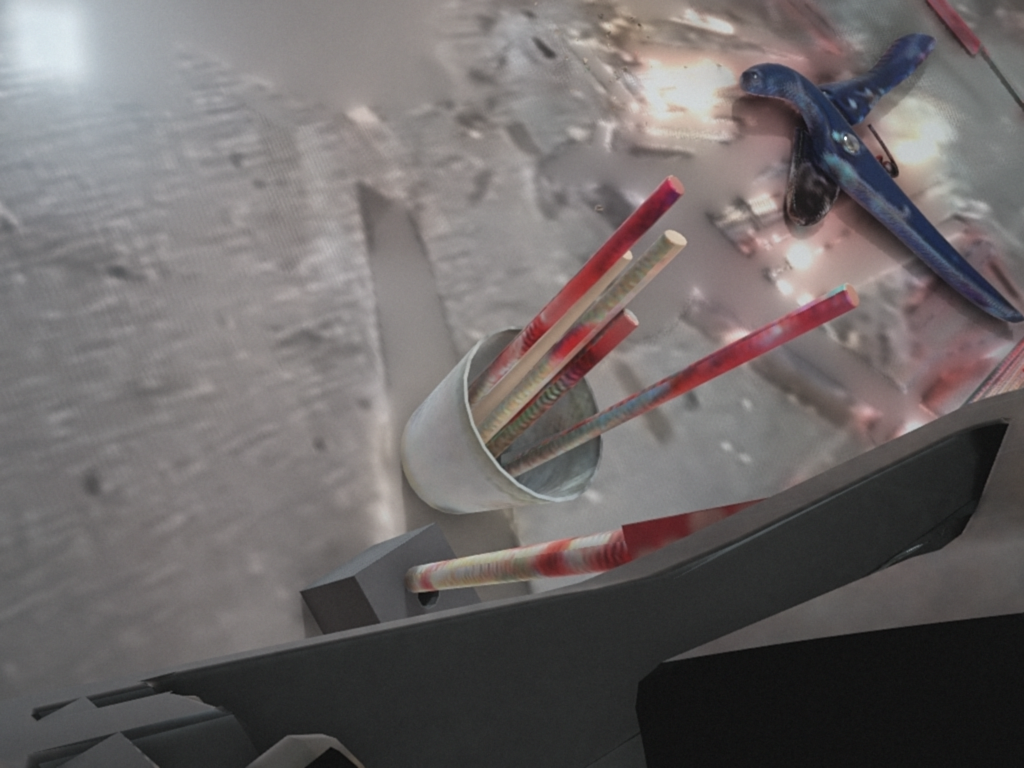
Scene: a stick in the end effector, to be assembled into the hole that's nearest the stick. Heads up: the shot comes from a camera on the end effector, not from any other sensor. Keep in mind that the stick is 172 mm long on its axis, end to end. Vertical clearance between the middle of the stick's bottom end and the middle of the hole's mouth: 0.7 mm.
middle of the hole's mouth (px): [428, 592]
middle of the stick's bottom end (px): [412, 579]
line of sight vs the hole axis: 23.8°
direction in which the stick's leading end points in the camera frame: [-0.46, 0.26, 0.85]
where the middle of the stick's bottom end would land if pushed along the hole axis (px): [411, 579]
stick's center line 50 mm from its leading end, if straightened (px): [524, 553]
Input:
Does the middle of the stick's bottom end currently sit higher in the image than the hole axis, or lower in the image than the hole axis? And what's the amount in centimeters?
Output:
higher, 0.34 cm
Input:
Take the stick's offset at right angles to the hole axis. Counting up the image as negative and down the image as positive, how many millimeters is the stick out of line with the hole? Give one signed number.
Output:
-3.4 mm
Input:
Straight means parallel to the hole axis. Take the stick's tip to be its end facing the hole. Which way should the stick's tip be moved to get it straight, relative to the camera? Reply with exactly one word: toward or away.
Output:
toward
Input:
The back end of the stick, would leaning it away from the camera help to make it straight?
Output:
Yes
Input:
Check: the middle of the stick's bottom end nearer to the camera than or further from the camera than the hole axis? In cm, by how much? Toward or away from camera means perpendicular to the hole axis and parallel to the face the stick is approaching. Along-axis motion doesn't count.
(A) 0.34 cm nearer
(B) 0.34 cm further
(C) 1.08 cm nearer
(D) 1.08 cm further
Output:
A
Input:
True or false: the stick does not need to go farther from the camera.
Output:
False
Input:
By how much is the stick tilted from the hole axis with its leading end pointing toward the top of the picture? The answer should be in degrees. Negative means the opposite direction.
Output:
1.8
